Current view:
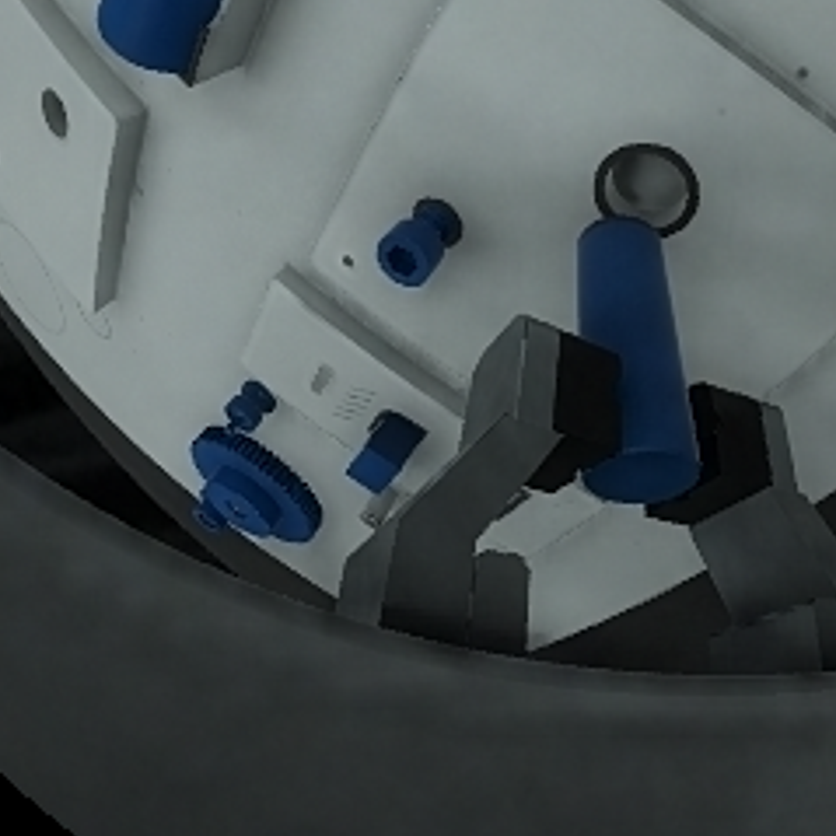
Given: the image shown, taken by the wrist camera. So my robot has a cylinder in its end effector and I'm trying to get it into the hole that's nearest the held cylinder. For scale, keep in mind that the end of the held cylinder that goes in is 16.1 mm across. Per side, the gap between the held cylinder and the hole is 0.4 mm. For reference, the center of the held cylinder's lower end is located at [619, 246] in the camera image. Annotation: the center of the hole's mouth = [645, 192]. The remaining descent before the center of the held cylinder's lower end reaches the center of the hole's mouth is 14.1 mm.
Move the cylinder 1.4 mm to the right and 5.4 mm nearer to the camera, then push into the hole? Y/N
No. Swing the cylinder's tail end 15 degrees to the left and 6 degrees nearer to the camera, pivoting on its leading end. Then make that move, and guide it straight in.
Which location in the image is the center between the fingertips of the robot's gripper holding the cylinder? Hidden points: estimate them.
[632, 376]
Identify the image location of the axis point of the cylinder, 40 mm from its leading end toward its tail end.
[633, 423]
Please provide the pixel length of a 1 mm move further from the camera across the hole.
4.4
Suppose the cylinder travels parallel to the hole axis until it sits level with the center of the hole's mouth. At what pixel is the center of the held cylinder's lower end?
[631, 212]
